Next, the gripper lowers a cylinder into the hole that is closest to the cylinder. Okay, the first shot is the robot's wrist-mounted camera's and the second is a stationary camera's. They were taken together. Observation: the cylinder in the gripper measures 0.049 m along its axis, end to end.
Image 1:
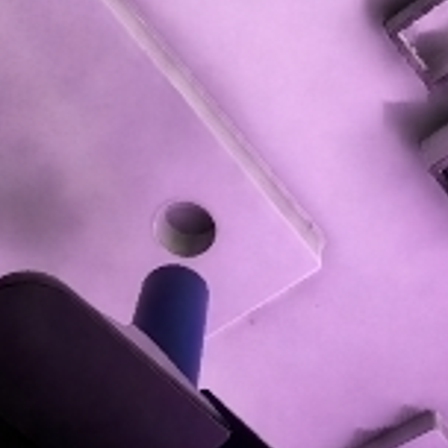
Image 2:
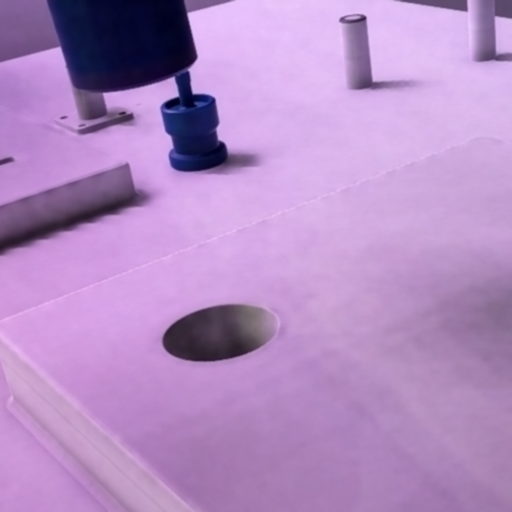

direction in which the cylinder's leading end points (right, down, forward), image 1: [0.09, -0.37, 0.92]
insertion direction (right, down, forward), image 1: [0.15, -0.36, 0.92]
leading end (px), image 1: [175, 293]
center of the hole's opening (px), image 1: [184, 229]
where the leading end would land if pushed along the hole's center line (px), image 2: [194, 340]
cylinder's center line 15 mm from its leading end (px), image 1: [167, 329]
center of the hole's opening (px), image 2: [220, 330]
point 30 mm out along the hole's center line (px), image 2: [180, 128]
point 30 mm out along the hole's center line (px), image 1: [166, 283]
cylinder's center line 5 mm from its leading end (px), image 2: [125, 32]

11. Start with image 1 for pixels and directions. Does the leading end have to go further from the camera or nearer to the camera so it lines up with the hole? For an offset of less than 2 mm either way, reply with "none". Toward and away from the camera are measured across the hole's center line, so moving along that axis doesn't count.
further

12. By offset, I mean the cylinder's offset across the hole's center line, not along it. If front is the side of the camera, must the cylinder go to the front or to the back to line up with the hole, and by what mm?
To the back, 3 mm.
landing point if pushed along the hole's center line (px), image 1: [197, 222]
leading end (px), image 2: [136, 73]

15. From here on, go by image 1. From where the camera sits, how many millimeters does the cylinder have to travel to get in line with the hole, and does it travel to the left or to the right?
3 mm, to the left

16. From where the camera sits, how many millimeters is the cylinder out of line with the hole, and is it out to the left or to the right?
3 mm, to the right

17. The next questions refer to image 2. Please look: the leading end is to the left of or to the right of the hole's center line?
left

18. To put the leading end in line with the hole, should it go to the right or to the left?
right
